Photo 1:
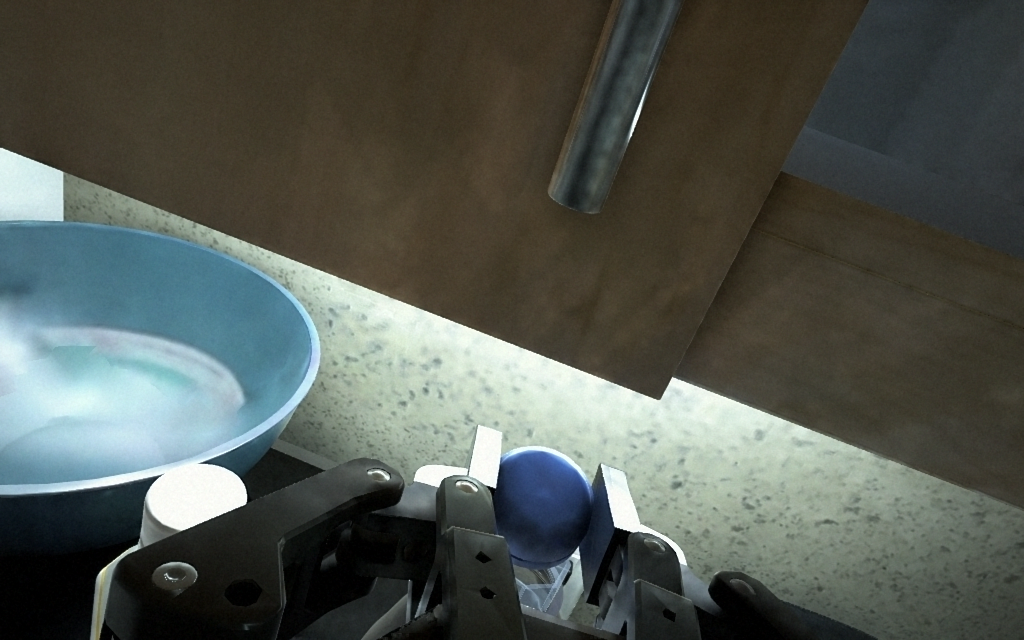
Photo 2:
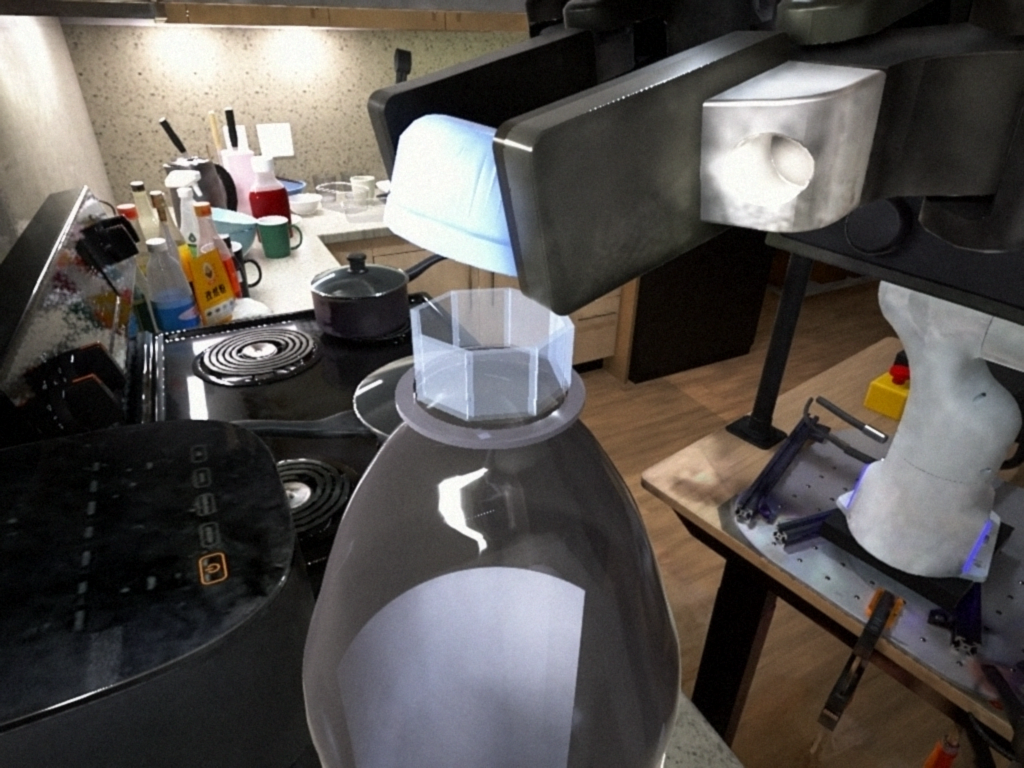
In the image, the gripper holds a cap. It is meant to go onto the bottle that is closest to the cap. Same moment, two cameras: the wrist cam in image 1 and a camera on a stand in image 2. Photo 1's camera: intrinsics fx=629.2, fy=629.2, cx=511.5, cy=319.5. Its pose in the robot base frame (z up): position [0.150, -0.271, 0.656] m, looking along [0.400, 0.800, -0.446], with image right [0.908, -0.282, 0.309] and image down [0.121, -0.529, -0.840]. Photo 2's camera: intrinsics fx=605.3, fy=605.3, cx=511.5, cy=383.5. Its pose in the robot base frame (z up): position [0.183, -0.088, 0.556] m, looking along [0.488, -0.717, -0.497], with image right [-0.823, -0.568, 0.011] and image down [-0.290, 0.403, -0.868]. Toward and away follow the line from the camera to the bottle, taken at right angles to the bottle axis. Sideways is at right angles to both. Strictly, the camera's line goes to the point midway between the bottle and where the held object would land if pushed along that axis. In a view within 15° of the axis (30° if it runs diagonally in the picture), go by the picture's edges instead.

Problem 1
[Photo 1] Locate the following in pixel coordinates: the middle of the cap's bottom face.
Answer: (530, 515)
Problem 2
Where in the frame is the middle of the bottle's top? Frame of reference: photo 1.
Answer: (528, 551)
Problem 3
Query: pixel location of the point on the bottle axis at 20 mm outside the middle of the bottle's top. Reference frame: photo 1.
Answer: (550, 503)
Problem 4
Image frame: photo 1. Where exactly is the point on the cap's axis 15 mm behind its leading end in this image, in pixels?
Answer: (544, 488)
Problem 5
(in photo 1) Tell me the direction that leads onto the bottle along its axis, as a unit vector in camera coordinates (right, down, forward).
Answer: [-0.31, 0.84, 0.45]
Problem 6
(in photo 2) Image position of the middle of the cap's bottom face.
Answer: (495, 247)
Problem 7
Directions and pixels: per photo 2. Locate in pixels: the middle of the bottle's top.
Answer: (489, 317)
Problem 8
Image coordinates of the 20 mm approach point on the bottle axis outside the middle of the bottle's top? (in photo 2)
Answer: (488, 188)
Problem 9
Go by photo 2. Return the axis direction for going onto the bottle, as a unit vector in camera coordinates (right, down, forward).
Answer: [-0.01, 0.87, 0.50]
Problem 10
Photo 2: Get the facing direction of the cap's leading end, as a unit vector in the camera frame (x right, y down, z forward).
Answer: [-0.26, 0.89, 0.39]
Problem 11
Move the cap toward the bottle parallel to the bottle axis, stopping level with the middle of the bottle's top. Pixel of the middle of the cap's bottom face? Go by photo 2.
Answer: (495, 326)
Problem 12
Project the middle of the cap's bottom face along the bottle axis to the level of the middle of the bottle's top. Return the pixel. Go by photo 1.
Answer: (517, 545)
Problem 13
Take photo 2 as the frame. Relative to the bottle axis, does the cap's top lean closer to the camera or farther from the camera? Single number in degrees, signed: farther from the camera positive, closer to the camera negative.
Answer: 6
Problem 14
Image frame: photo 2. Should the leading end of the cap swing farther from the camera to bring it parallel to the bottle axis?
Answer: yes
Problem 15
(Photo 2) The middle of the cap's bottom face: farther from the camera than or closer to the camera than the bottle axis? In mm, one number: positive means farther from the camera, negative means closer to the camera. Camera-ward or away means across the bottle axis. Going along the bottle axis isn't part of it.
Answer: -3.5
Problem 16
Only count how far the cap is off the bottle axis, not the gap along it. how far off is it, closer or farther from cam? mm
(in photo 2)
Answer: closer, 3.5 mm
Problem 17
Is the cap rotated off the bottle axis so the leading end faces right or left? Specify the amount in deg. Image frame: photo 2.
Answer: left, 15°
